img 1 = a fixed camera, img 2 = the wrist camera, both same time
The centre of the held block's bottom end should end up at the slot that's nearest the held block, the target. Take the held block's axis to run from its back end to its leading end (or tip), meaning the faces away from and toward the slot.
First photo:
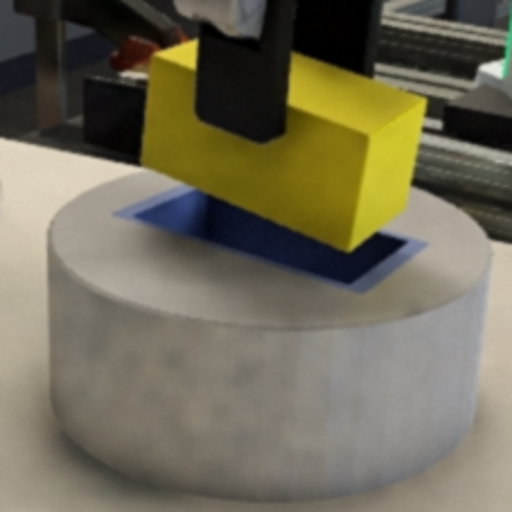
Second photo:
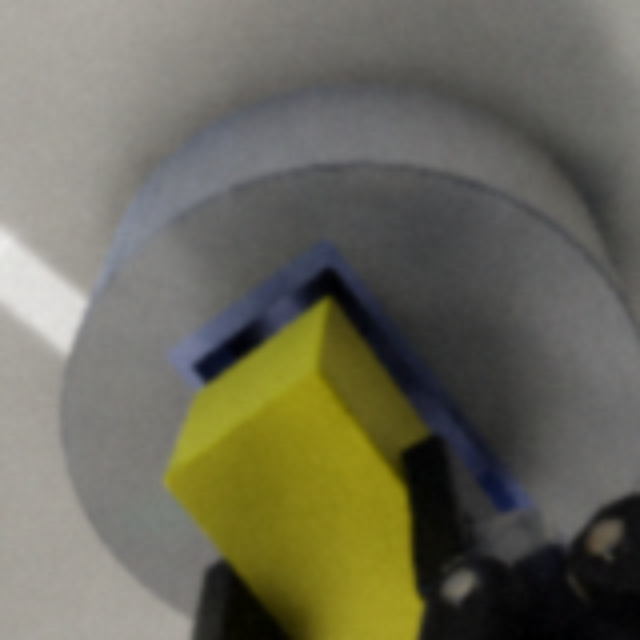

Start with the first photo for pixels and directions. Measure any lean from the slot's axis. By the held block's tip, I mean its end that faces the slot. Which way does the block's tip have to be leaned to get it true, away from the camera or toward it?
Toward
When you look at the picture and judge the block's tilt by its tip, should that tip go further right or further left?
The tip should go further right.
